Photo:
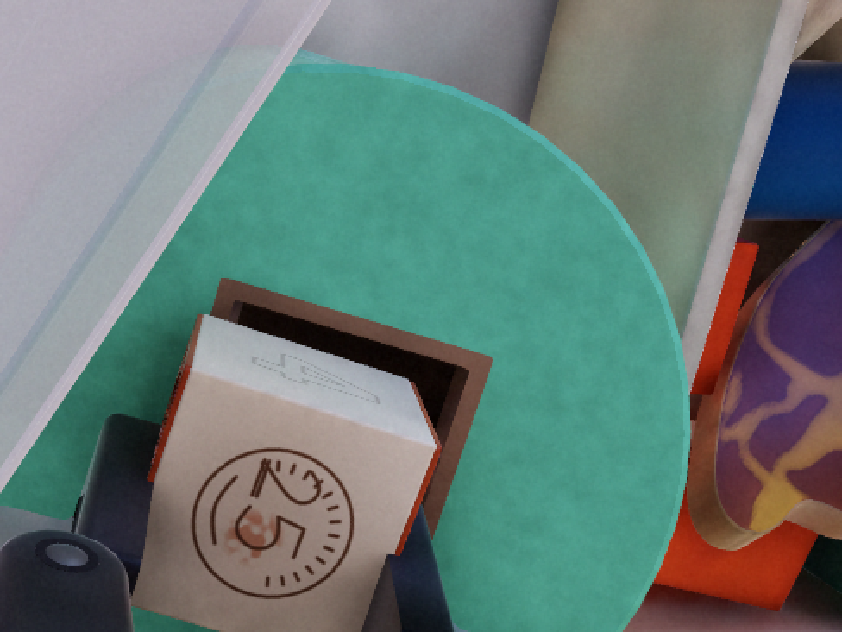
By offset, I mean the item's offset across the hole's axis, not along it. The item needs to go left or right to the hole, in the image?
Right
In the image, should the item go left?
No
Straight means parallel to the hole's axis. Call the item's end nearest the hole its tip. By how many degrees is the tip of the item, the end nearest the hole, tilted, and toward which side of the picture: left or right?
6° to the left
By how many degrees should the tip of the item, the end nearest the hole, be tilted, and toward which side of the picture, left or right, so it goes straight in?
6° to the right
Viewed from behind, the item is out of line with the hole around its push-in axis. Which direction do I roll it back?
Counterclockwise
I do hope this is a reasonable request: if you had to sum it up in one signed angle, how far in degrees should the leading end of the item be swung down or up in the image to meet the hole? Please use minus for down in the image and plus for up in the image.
-5°
